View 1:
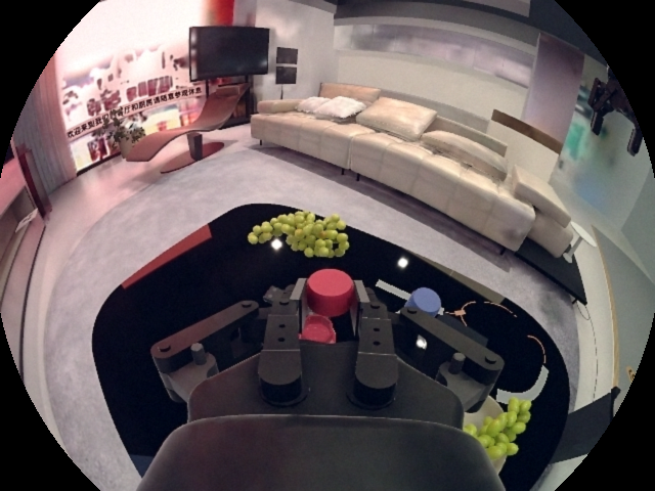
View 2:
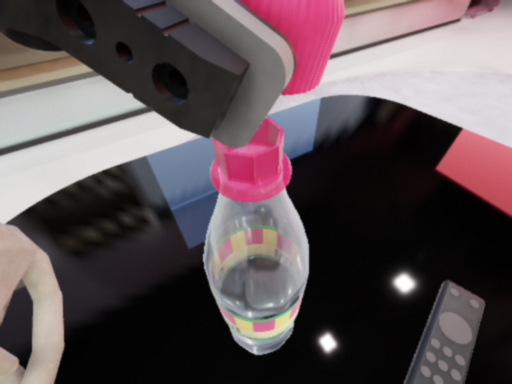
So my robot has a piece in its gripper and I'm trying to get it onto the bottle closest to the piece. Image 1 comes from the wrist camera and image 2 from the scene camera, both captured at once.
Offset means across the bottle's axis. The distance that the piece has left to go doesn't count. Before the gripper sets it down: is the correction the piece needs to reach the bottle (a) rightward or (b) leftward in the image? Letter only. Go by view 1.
b

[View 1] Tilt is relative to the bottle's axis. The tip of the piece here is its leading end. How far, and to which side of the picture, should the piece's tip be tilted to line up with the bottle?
4° to the left

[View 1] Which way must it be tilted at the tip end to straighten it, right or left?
left

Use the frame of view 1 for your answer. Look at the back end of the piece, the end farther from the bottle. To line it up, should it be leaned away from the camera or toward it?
Toward it

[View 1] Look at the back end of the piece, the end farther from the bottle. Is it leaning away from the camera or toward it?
Away

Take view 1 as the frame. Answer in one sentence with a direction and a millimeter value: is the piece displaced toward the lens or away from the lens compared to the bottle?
It is displaced 8 mm away from the lens.

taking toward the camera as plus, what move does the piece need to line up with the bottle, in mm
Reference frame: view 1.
+8 mm
